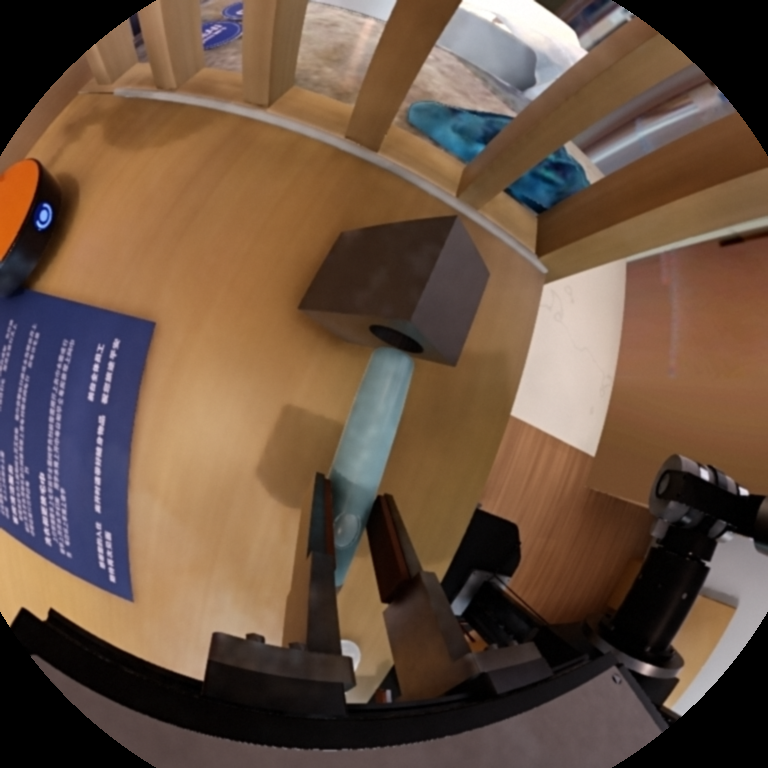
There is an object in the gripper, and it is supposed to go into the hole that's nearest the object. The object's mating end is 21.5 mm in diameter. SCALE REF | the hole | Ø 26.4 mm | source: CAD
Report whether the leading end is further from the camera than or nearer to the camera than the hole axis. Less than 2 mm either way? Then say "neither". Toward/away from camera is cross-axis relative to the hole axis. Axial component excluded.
further
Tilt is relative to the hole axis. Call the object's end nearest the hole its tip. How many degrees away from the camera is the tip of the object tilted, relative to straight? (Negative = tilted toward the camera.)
6.8°
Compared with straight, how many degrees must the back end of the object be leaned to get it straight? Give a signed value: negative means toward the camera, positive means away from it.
+6.8°
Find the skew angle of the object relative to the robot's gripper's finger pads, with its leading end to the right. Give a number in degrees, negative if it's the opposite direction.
-0.9
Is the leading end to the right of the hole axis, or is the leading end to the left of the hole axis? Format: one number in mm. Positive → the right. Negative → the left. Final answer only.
2.3
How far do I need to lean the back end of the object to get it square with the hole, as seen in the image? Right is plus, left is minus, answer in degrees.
-5.7°
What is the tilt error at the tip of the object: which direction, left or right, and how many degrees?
Left, 5.7°
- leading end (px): (394, 354)
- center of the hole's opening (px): (396, 339)
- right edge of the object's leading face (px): (414, 361)
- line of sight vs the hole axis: 74.6°
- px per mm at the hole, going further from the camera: 0.6
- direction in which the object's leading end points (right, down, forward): [0.30, -0.92, 0.24]
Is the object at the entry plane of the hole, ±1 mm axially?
no
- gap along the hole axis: 5.3 mm
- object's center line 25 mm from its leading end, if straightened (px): (372, 404)
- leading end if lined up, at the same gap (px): (391, 350)
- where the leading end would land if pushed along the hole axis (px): (399, 344)
